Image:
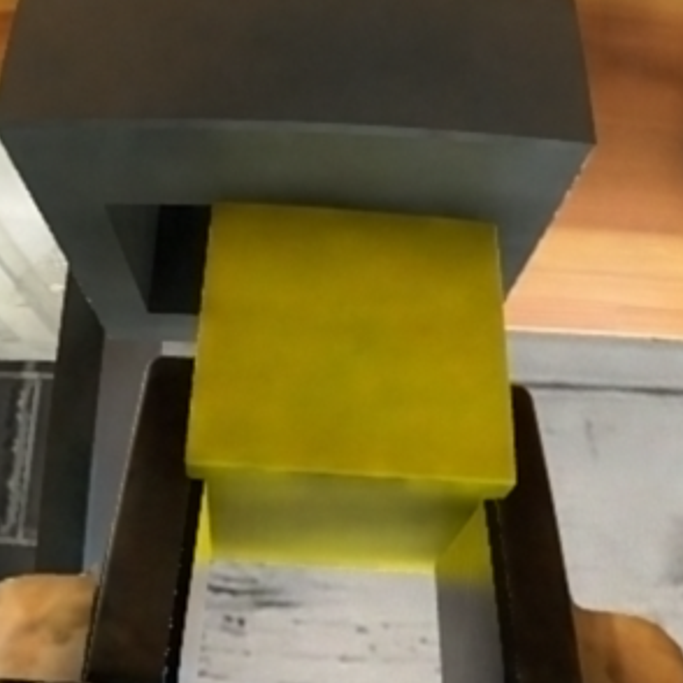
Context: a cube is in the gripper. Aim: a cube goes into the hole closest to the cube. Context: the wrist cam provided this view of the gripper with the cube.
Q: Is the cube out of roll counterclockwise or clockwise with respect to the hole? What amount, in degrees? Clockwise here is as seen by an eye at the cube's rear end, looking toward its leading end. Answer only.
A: 3° clockwise
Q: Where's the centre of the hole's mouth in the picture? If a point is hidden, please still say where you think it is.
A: (258, 269)
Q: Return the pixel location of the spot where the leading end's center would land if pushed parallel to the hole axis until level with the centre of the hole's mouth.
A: (342, 262)
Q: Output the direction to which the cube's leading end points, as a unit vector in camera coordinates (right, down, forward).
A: [0.07, -0.90, 0.42]
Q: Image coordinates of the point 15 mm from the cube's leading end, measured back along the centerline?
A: (339, 407)
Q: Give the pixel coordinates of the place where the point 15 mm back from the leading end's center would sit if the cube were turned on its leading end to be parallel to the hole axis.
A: (337, 416)
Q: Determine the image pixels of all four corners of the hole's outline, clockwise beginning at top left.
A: (102, 202), (406, 213), (377, 323), (148, 313)
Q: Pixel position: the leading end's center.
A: (341, 288)
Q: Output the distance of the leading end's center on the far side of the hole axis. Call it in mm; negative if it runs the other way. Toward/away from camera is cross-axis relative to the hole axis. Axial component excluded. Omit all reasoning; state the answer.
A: -3.1
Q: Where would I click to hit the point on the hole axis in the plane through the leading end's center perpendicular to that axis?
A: (256, 295)
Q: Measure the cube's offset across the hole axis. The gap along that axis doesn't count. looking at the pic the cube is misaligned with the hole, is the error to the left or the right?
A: to the right
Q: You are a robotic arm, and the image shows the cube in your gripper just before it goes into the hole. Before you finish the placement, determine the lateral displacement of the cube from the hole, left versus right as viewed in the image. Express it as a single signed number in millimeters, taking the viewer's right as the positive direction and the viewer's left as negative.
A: +9.8 mm
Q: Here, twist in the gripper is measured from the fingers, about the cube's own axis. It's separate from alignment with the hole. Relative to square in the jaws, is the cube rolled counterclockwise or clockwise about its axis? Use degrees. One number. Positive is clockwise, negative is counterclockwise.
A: 0
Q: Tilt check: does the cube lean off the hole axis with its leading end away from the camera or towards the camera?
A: Away
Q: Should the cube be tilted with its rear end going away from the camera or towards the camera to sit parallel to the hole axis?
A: Away
